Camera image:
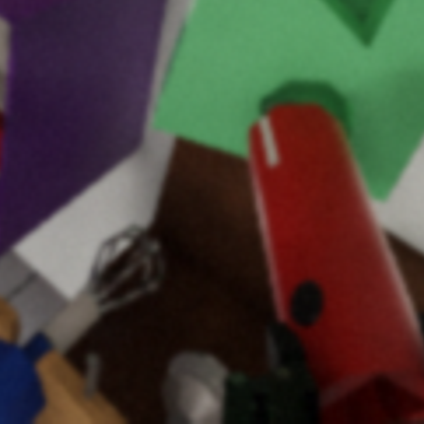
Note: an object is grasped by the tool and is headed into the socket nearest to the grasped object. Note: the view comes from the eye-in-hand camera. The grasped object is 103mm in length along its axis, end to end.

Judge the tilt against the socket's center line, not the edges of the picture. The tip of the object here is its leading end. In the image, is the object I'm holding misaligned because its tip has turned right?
No
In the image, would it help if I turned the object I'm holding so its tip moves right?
Yes
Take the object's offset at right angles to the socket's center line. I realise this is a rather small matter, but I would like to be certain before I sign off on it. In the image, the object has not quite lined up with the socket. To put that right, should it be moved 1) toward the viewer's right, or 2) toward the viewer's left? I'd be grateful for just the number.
1
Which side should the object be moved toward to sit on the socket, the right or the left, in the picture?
right
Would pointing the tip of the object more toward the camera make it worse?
Yes
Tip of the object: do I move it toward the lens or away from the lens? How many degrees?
Away from the lens, 5°
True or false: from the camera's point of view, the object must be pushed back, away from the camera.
True
